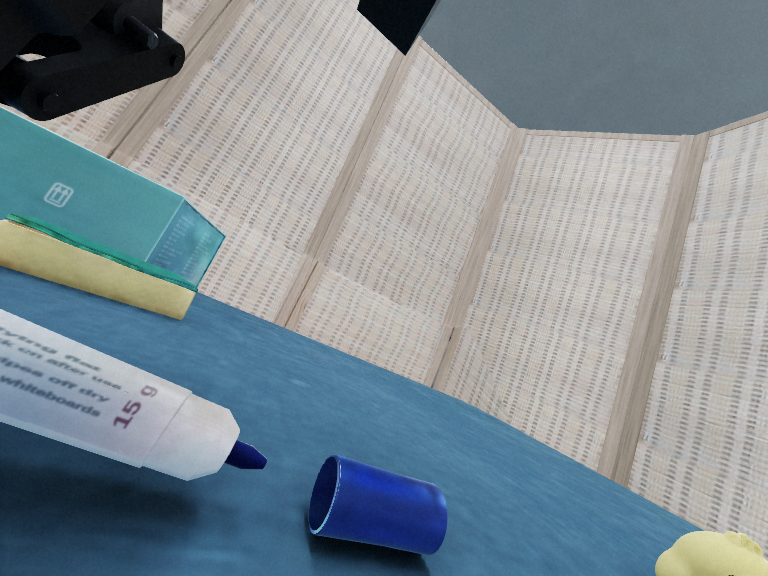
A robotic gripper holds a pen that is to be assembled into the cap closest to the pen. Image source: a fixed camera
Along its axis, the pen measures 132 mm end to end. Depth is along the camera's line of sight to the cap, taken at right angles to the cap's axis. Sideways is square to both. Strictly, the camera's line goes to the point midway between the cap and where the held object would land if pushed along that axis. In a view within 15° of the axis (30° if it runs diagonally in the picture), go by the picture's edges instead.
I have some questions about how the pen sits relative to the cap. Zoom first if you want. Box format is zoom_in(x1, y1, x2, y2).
zoom_in(60, 236, 400, 576)
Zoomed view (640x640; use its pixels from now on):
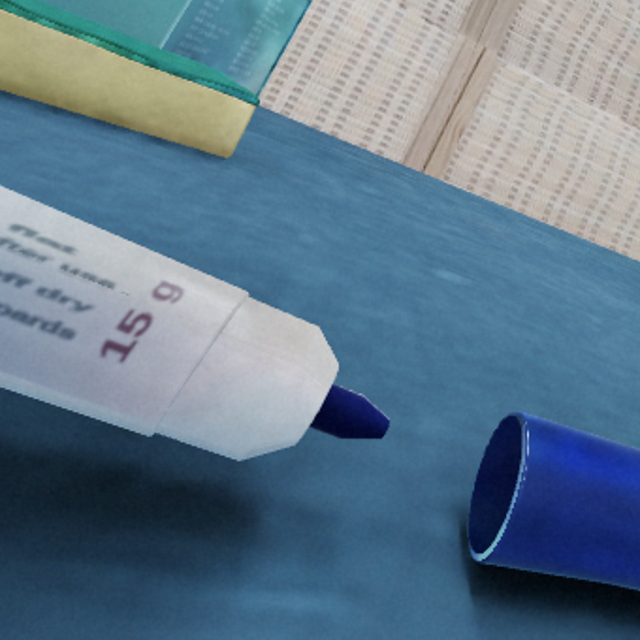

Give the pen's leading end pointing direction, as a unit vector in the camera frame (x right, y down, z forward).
[0.80, 0.53, 0.29]

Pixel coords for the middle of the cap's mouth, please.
(495, 480)

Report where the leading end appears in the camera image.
(385, 429)

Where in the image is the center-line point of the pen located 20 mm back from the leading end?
(204, 360)

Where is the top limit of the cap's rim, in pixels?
(512, 415)

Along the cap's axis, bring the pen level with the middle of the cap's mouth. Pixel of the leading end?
(503, 459)

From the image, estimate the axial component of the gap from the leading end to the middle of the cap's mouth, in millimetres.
14.7 mm

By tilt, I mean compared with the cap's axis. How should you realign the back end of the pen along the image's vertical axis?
Tilt it down

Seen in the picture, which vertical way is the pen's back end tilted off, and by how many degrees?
Up, 5°

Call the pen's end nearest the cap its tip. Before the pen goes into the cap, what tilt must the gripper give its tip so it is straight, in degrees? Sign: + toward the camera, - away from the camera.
+3°

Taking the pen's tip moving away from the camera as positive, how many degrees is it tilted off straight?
3°
